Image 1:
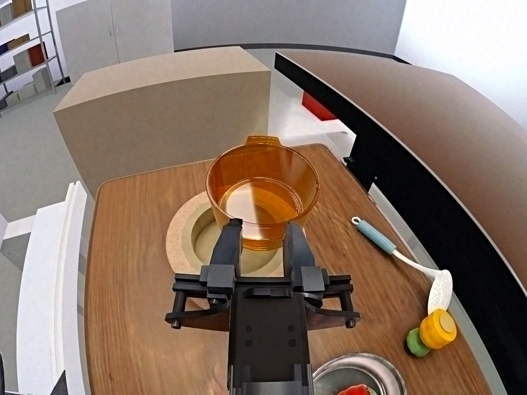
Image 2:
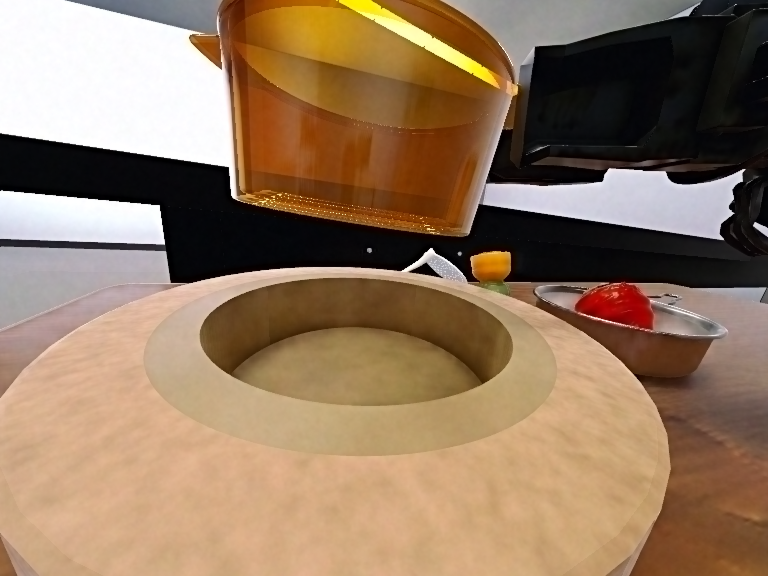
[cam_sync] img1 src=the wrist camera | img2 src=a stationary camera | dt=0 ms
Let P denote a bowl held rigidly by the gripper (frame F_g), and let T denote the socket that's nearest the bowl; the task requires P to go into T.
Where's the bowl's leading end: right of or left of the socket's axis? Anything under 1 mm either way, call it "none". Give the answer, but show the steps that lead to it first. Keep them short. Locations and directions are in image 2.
Lower end at x=357, y=216, socket at x=364, y=310
Gap along the axis ≈ 27.1 mm
Pushed straight in, it lands at x=353, y=289
Its miss has a component of 11.7 px left
Scale that way ≈ 2.91 px/mm
Offset = 11.7 / 2.91 = 4.0 mm
=> left
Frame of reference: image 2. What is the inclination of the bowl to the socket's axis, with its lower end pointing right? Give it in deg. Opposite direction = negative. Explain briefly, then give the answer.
Lower end at x=357, y=216
30 mm back along its center line: x=369, y=122
If it were straight, that would be at x=361, y=122
The difference has a component of 7.5 px right
At about 3.08 px/mm, that's 7.5 / 3.08 = 2.4 mm
Its back end leans asin(2.4 / 30) = 5° that way, so its lower end points left
=> -5
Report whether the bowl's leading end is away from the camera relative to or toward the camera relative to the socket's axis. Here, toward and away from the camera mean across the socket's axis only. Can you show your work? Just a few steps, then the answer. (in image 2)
Image 2: lower end at x=357, y=216, socket at x=364, y=310
Image 1: lower end at x=260, y=210, socket at x=235, y=234
Let g be the gap along the axis, d the offset away from image 2's camera, and s the offset to the right in image 2
s ≈ -4.0 mm
In image 2 it looks 33.4 mm out along the axis: 0.94 g + 0.35 d + 0.01 s = 33.4
In image 1 it looks 22.7 mm across the axis (right is positive): 1.0 d + 0.02 s = 22.7
Solving: g = 27.1 mm, d = 22.8 mm
=> away
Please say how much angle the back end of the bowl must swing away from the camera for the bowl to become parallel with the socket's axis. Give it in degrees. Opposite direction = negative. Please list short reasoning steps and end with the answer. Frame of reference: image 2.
If it were straight, the bowl would be seen about 89° from end-on
It's seen about 88° from end-on
Its back end leans 89 - 88 = 1° toward the camera, so its lower end points away from the camera
=> +1
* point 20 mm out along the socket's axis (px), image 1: x=234, y=220
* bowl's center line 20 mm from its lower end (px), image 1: x=261, y=195
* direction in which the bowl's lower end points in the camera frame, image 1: [-0.05, 0.62, 0.78]
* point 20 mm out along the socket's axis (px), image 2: x=368, y=244
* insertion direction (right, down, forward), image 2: [-0.08, 0.96, 0.27]
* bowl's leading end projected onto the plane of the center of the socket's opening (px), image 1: x=259, y=229
